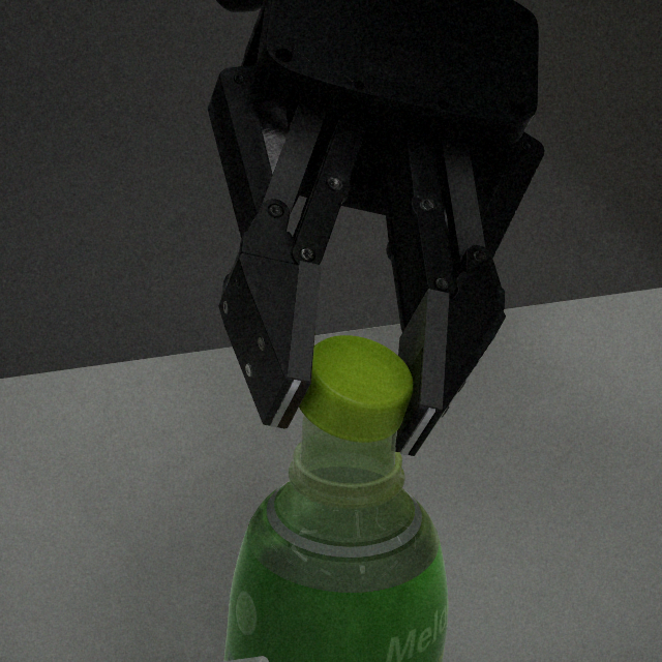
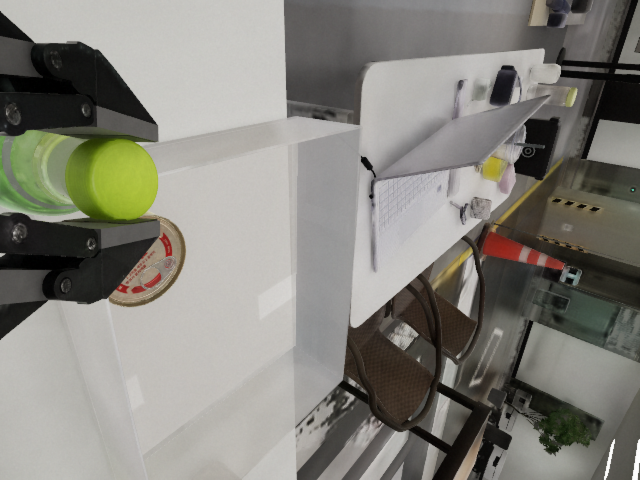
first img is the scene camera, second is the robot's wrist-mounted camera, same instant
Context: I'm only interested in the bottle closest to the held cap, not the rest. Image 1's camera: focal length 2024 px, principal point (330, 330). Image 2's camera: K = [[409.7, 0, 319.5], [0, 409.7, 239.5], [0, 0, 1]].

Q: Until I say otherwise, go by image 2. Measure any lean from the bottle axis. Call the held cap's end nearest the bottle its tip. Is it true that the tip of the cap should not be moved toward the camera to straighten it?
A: Yes
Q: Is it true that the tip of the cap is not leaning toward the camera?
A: No
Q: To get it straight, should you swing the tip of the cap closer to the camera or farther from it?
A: farther
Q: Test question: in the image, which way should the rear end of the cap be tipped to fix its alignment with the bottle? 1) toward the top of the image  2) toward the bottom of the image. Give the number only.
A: 2
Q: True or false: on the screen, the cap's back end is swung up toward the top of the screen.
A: True
